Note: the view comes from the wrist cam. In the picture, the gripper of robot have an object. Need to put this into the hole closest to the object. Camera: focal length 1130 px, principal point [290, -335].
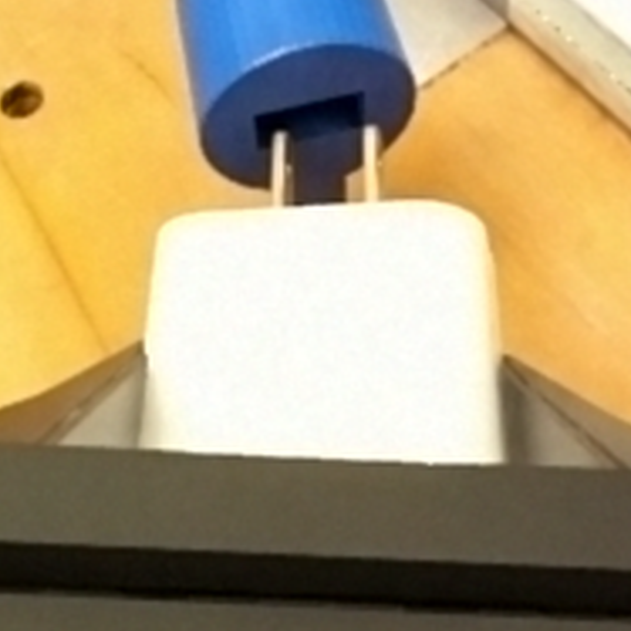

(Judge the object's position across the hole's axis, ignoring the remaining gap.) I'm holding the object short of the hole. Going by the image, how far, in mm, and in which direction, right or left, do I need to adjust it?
2.0 mm, left
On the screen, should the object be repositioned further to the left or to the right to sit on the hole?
It should be repositioned further to the left.
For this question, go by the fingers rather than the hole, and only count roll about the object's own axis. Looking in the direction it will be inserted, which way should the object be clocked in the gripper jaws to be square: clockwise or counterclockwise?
Clockwise
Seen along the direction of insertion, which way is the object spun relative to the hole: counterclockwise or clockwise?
It's spun counterclockwise.
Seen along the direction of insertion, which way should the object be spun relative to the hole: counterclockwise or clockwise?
It should be spun clockwise.
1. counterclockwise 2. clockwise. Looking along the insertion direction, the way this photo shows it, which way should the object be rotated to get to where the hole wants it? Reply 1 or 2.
2
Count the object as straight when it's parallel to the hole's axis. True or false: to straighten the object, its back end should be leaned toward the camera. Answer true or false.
true
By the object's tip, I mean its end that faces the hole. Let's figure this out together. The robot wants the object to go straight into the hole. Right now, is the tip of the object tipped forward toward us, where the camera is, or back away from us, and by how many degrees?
Forward toward us, 7 degrees.
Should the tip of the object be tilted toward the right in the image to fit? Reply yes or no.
no
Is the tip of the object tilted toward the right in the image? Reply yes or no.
yes
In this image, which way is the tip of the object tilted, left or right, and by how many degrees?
Right, 16 degrees
